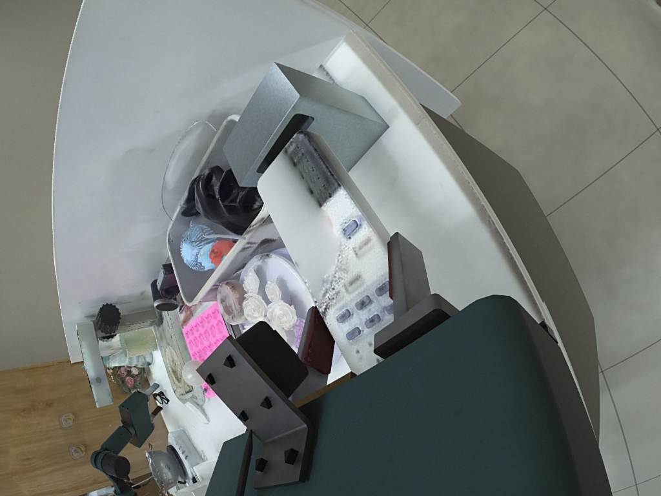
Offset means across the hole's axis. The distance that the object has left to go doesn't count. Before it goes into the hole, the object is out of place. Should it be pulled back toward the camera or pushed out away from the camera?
Pushed out
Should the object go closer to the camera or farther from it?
Farther
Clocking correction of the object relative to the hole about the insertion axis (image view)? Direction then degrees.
CCW 5 deg
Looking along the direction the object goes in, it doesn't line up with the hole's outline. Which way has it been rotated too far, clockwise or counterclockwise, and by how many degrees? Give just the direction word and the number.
clockwise 5
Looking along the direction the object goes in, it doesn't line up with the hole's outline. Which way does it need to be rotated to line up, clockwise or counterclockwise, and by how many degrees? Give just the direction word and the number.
counterclockwise 5
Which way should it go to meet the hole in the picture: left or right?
Right
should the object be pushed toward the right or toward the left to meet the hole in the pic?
toward the right
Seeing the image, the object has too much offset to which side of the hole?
The left
